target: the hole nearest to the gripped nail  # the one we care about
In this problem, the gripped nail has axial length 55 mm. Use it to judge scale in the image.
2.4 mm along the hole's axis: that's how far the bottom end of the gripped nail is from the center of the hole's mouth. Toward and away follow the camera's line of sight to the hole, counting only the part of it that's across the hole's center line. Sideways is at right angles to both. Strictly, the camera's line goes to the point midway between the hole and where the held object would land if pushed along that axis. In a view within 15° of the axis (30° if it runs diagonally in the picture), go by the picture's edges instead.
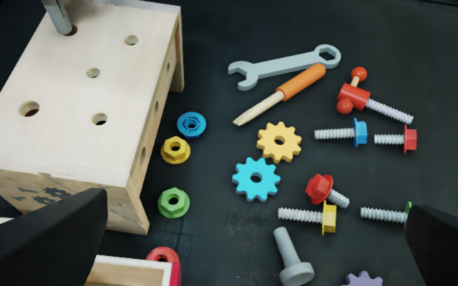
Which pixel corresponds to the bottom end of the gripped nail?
(64, 29)

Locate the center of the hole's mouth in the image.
(69, 30)

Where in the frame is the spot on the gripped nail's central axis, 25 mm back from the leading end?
(54, 7)

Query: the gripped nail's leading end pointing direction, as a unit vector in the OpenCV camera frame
[0.00, 0.55, 0.83]

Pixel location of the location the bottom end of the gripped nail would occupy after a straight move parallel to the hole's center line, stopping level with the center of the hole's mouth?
(65, 31)

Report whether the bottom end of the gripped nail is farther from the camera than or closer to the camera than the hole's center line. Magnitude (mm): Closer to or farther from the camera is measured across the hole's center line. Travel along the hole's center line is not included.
Closer, 0.8 mm

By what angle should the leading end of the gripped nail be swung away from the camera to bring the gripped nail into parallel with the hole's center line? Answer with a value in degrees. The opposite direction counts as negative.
4

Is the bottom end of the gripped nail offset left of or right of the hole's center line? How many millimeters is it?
Left, 3.5 mm
